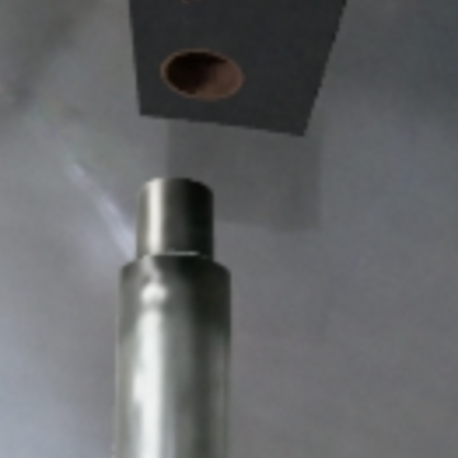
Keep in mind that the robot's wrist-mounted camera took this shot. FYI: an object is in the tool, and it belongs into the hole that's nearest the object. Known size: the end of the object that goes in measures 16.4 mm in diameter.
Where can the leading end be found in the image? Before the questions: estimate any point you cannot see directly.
[175, 196]
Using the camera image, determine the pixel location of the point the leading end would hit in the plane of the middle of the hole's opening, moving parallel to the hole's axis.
[192, 74]
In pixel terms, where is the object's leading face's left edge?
[136, 195]
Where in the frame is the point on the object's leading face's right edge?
[213, 198]
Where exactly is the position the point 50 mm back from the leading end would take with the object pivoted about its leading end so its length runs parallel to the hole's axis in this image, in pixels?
[143, 421]
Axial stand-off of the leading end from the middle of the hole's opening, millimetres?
35.4 mm
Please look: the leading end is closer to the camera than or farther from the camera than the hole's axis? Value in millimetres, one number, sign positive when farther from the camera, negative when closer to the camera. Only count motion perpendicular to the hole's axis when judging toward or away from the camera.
0.2
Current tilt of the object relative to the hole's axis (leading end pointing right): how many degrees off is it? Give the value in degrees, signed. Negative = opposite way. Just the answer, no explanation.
-7
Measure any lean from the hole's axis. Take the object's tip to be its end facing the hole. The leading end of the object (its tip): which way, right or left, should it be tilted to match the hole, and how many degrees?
Right, 7°
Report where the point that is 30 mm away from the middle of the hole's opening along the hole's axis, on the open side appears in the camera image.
[188, 176]
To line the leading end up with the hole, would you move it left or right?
Right
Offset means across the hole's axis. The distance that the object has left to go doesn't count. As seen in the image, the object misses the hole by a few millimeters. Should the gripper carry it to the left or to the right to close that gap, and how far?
To the right, 2.3 mm
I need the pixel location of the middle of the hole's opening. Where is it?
[201, 75]
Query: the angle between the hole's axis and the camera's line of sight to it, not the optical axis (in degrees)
50 degrees
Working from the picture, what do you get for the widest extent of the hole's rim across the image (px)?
74 px
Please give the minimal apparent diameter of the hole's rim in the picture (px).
44 px
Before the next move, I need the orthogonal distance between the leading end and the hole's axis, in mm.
2.3 mm
